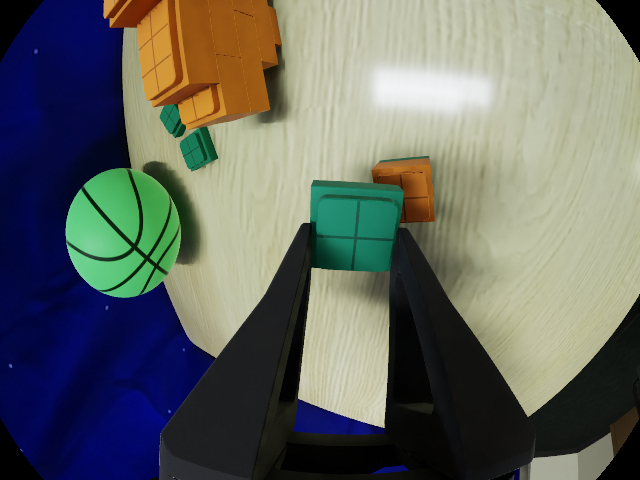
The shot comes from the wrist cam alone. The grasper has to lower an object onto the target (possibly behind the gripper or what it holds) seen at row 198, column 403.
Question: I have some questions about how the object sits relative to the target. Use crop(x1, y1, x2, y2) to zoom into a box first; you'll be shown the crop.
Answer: crop(290, 120, 470, 300)
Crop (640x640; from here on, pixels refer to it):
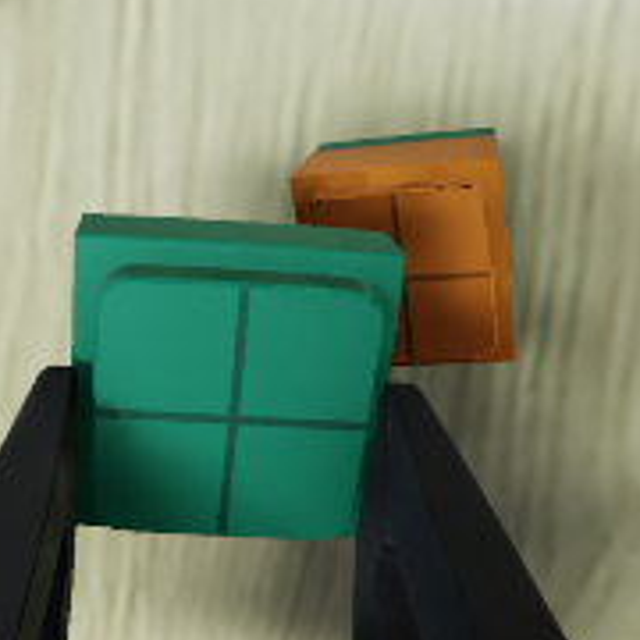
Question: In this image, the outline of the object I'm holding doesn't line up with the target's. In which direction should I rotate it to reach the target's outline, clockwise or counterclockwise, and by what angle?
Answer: Counterclockwise, 15°.
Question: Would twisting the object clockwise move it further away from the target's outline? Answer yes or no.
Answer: Yes
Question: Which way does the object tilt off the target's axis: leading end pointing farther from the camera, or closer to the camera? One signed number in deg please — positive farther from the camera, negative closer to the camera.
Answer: 10
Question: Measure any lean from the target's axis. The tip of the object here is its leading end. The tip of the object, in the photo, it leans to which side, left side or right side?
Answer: left
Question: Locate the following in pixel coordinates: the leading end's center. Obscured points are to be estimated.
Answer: (224, 363)
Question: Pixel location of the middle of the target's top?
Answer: (403, 279)
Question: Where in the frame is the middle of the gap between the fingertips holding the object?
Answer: (227, 403)
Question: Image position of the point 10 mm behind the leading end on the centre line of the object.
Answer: (230, 401)
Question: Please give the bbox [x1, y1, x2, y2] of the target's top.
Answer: [300, 183, 499, 367]
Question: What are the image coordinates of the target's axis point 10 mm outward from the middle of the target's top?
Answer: (396, 303)
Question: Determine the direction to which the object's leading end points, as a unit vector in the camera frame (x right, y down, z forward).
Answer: [0.06, -0.44, 0.90]
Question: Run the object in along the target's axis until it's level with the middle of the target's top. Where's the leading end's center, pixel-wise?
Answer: (297, 252)
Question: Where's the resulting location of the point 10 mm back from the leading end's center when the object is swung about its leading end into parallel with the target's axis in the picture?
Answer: (197, 403)
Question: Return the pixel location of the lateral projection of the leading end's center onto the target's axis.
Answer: (368, 402)
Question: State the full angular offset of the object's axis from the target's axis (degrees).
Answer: 19
